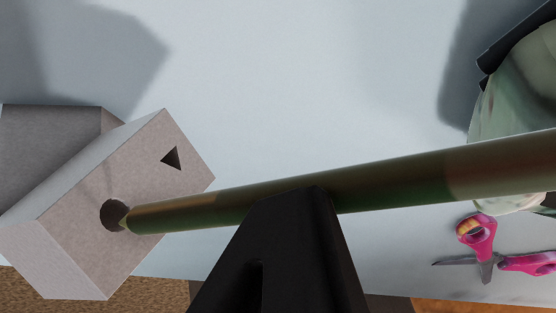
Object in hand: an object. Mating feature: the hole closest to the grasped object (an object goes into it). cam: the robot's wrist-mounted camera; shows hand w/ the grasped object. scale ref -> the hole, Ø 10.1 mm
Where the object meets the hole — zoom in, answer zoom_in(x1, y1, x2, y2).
zoom_in(70, 180, 170, 280)
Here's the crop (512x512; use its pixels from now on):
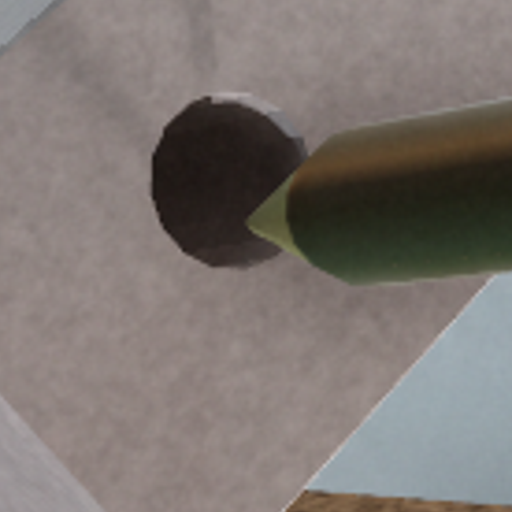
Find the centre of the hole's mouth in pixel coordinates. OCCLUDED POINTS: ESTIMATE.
[233, 180]
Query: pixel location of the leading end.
[253, 222]
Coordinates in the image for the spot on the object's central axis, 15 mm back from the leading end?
[399, 201]
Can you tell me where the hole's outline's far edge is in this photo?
[312, 166]
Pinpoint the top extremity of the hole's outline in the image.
[219, 91]
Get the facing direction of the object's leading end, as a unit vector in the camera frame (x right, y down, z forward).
[-0.72, 0.16, 0.68]
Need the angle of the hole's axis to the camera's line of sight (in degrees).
29
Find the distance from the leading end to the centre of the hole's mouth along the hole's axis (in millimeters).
2.5
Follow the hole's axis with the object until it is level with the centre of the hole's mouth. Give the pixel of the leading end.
[230, 226]
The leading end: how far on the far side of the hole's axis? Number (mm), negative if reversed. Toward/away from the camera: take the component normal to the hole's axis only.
-0.6
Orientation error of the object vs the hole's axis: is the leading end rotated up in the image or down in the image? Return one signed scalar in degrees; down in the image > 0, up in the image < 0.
-1
